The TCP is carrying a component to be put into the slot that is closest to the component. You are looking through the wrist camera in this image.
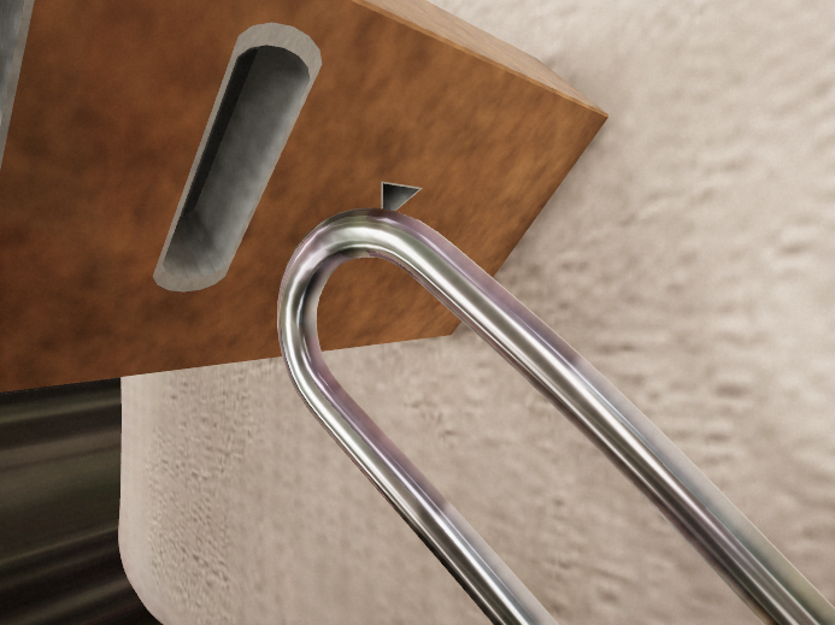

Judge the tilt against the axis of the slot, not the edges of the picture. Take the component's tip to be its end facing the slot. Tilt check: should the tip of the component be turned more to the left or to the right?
right
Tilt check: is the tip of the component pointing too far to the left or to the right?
left
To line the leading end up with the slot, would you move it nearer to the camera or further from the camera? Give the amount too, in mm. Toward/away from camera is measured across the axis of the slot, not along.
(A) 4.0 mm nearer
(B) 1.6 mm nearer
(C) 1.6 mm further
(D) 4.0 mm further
A
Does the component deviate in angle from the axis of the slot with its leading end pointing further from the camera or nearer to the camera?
nearer
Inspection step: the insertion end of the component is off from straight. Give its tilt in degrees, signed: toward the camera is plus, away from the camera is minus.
12°
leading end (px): (294, 253)
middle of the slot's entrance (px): (232, 175)
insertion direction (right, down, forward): [-0.56, -0.67, 0.48]
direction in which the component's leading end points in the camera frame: [-0.69, -0.67, 0.26]
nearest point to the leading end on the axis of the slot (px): (273, 240)
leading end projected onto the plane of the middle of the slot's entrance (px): (254, 191)
